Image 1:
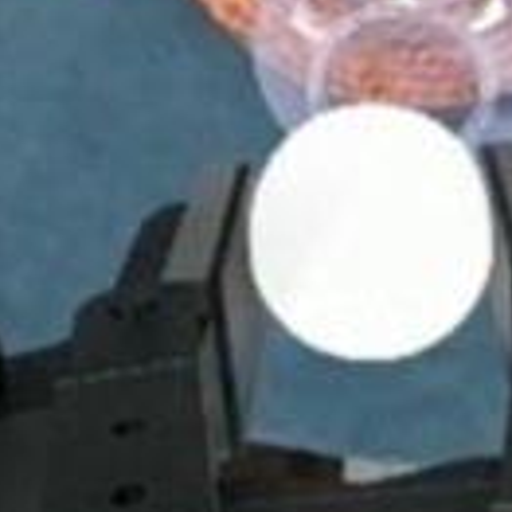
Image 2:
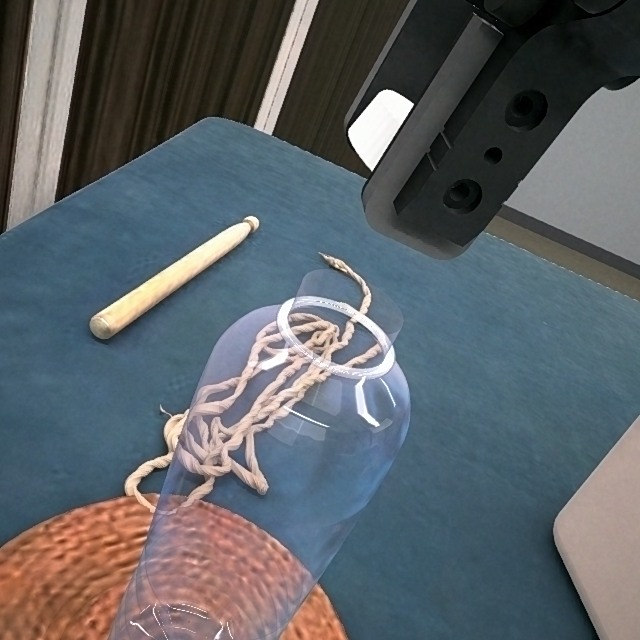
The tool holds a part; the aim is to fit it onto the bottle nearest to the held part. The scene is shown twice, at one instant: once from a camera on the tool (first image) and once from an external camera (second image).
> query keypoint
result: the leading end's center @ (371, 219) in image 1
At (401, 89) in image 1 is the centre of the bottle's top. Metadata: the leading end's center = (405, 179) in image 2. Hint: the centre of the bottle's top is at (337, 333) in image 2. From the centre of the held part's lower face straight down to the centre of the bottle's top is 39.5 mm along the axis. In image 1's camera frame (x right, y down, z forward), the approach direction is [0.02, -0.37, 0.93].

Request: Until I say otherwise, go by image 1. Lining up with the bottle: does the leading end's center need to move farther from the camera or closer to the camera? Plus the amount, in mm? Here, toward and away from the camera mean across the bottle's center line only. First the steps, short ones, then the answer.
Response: Image 1: leading end at (371, 219), bottle at (401, 89)
Image 2: leading end at (405, 179), bottle at (337, 333)
Let g be the gap along the axis, d the offset away from image 1's camera, and s the offset to the right in image 1
s ≈ -2.6 mm
In image 1 it looks 17.6 mm out along the axis: 0.43 g + 0.9 d + 0.01 s = 17.6
In image 2 it looks 35.4 mm out along the axis: 0.87 g - 0.1 d - 0.49 s = 35.4
Solving: g = 39.3 mm, d = 0.8 mm
Final answer: 0.8 mm closer
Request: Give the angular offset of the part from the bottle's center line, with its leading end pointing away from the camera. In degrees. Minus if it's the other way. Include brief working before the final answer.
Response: If it were straight, the part would be seen about 31° from end-on
It's seen about 15° from end-on
Its rear end leans 31 - 15 = 16° closer to the camera, so its leading end points farther from the camera
Final answer: 16
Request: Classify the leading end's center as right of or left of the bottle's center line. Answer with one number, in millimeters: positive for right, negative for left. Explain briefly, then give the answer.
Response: Leading end at (371, 219), bottle at (401, 89)
Gap along the axis ≈ 39.5 mm
Pushed straight on, it lands at (385, 92)
Its miss has a component of 16.1 px left
Scale that way ≈ 6.2 px/mm
Offset = 16.1 / 6.2 = 2.6 mm
Final answer: -2.6
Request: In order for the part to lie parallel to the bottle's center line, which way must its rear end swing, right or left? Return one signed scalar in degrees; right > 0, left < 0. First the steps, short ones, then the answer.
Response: Leading end at (371, 219)
10 mm back along its center line: (370, 240)
If it were straight, that would be at (367, 260)
The difference has a component of 1.7 px right
At about 7.96 px/mm, that's 1.7 / 7.96 = 0.2 mm
Its rear end leans asin(0.2 / 10) = 1° that way, so its leading end points left
Final answer: -1
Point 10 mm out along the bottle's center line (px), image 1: (399, 116)
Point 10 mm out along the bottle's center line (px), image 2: (354, 299)
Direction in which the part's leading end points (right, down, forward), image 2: [-0.61, 0.65, 0.46]
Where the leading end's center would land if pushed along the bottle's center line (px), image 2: (334, 326)
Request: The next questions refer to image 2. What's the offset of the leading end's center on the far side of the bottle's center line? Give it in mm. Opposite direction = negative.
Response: 2.4
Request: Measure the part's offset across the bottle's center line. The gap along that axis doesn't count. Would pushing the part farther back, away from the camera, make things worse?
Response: Yes
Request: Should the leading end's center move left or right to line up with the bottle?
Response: Right
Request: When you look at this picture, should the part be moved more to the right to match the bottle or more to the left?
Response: right
